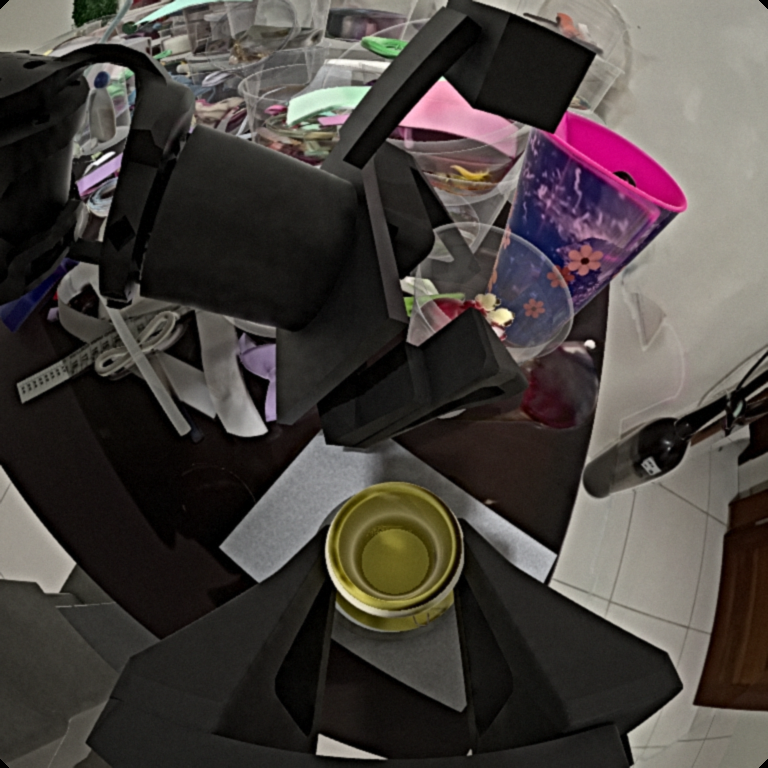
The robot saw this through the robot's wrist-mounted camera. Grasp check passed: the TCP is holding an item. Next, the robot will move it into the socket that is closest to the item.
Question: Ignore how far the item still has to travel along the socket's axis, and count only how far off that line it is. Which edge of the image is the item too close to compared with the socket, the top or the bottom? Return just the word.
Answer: top
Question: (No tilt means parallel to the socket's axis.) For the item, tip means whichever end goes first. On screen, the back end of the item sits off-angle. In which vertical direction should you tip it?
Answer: Down
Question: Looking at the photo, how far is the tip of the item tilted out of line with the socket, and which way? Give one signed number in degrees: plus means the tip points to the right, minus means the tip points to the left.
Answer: 10°
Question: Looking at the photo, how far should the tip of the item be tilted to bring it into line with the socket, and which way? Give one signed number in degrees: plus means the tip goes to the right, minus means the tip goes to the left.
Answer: -10°
